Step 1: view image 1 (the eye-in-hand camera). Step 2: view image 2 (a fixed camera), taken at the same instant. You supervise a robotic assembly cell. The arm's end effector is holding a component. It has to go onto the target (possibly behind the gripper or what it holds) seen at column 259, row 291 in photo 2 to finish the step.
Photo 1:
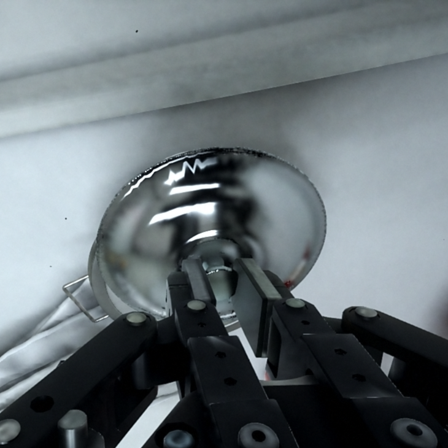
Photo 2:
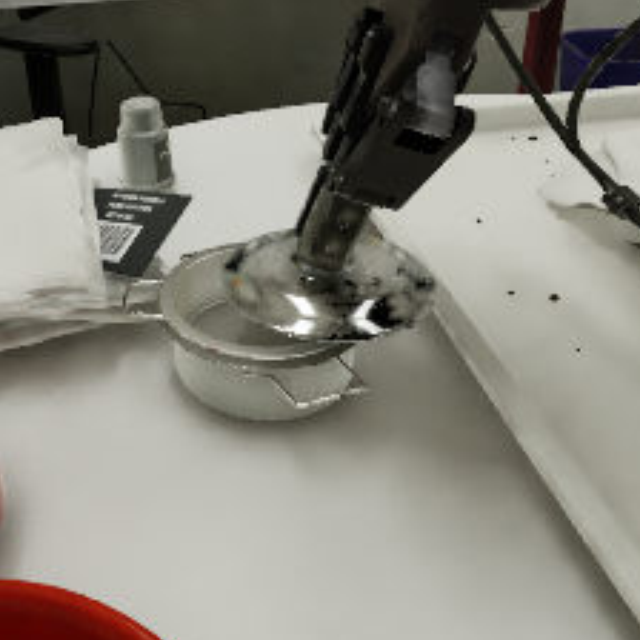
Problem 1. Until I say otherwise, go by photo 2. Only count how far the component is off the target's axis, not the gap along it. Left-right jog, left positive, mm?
28.8 mm
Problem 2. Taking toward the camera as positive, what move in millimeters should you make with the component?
-2.7 mm
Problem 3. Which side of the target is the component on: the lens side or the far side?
the lens side
